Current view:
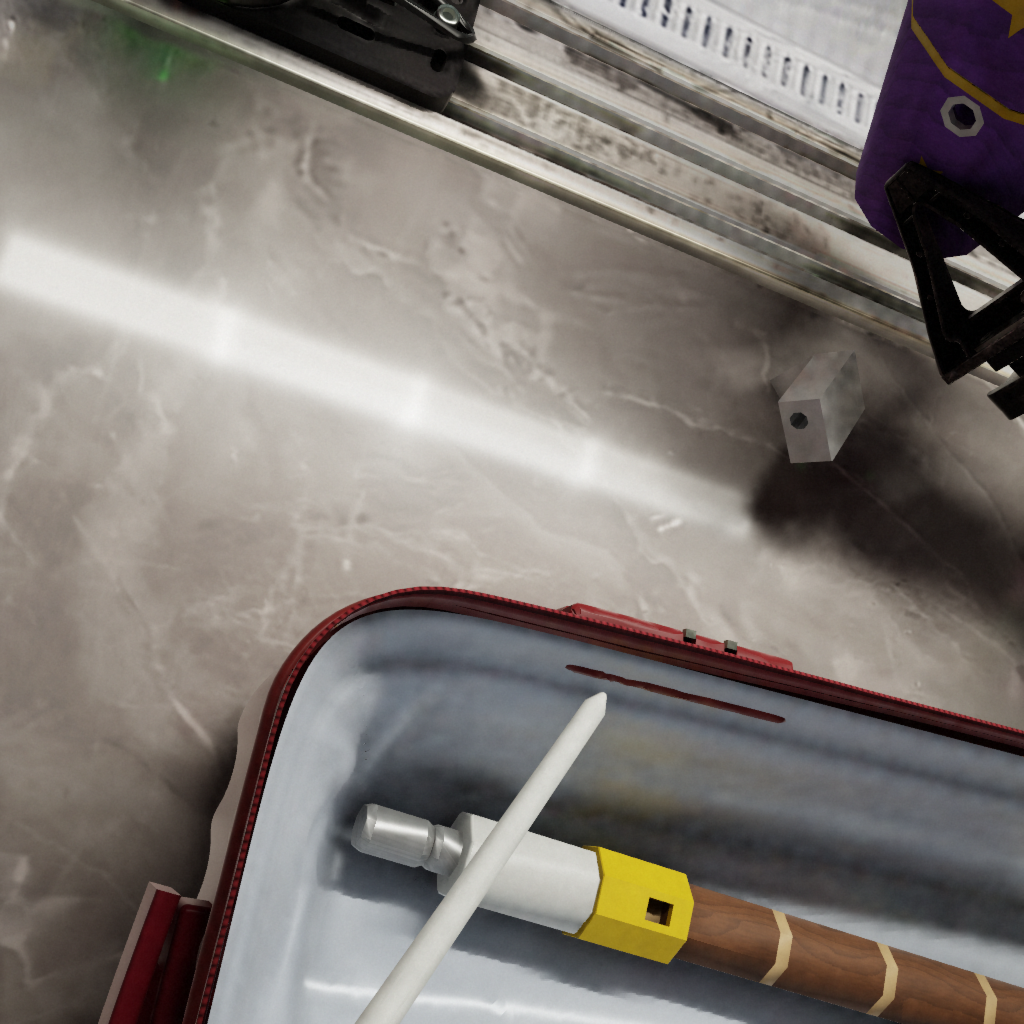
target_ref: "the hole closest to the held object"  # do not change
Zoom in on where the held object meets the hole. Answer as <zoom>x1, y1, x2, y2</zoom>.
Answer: <zoom>400, 200, 970, 770</zoom>
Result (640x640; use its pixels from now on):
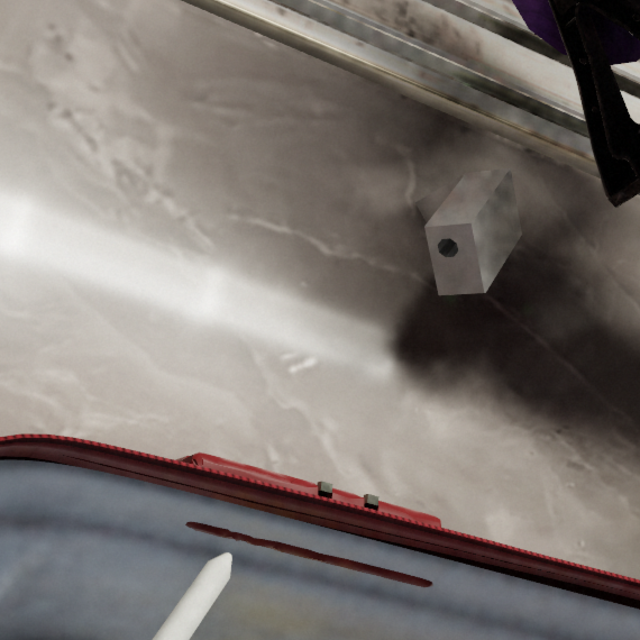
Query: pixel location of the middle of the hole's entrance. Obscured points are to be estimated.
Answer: [447, 247]
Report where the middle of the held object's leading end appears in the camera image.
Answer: [228, 555]
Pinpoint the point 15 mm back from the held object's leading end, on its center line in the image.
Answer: [205, 589]
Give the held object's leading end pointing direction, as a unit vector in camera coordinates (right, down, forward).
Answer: [0.40, -0.34, 0.85]
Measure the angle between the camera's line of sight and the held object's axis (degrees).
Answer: 35
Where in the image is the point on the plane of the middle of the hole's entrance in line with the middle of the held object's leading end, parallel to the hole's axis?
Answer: [458, 234]
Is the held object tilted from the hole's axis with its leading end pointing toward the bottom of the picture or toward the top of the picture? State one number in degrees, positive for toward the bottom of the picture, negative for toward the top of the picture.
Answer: 10
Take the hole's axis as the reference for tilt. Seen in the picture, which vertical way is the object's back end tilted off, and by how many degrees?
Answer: Up, 10°
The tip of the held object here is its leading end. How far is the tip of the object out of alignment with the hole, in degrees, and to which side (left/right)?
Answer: 5 degrees, left
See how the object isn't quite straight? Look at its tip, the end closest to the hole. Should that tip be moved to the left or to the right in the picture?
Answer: Right
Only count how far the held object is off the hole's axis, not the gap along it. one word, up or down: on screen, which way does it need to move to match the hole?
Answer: down
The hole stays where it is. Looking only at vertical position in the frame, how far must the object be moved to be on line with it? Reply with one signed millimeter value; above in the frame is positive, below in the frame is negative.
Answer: -5.7 mm
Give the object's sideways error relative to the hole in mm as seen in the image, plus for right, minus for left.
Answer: +3.0 mm
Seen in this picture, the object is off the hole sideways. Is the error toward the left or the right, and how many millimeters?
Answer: Toward the right, 3.0 mm
